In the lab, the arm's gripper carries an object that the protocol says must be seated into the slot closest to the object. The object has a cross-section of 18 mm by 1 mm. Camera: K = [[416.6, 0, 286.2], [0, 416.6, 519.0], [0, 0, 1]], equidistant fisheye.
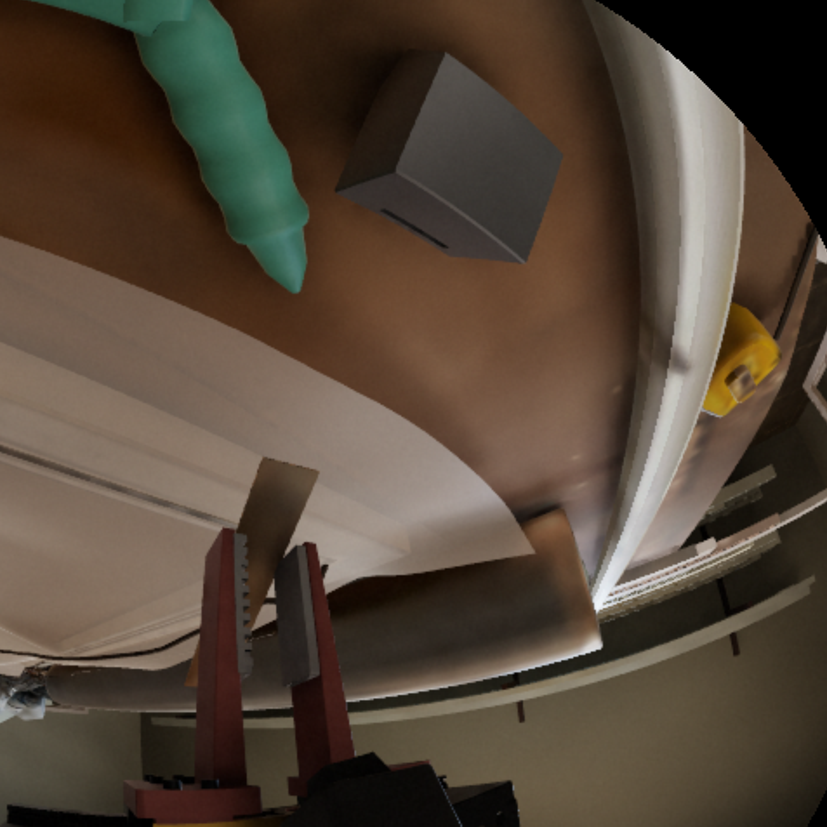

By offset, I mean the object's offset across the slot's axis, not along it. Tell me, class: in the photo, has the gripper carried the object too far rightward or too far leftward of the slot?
It has carried it too far leftward.
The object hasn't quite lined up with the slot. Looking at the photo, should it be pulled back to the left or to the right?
It should be pulled back to the right.
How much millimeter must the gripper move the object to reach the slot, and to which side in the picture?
6.7 mm to the right
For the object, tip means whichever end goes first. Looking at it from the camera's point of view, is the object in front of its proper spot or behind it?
behind
